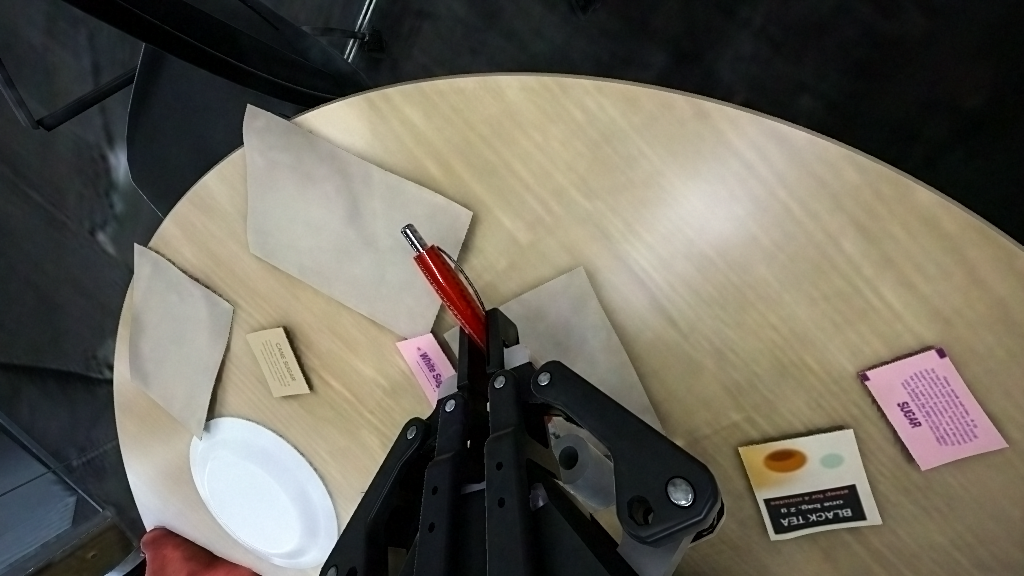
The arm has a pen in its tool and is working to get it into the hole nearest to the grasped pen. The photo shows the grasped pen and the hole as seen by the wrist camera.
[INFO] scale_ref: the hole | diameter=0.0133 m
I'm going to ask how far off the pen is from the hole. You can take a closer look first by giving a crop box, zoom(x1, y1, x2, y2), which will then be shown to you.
zoom(510, 400, 610, 500)
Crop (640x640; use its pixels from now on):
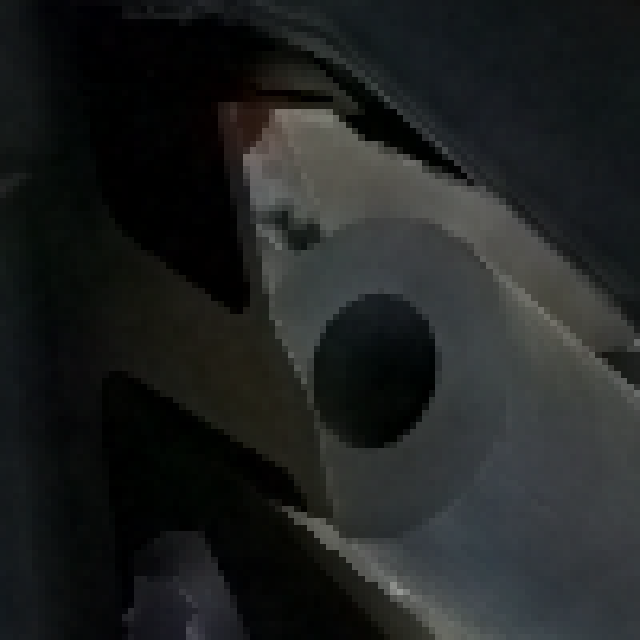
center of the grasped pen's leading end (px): [302, 234]
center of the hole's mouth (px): [373, 369]
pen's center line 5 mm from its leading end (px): [276, 197]
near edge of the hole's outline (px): [425, 411]
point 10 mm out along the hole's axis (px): [315, 325]
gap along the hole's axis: 17 mm
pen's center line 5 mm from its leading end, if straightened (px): [272, 209]
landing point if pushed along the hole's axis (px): [398, 311]
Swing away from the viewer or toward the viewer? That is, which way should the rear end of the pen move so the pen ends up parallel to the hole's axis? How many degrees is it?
toward, 5.9 degrees
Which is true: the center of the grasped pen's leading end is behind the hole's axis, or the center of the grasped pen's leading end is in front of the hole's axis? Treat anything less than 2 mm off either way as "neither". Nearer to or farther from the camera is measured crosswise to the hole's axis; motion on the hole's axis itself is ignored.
neither
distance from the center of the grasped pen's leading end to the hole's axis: 5 mm
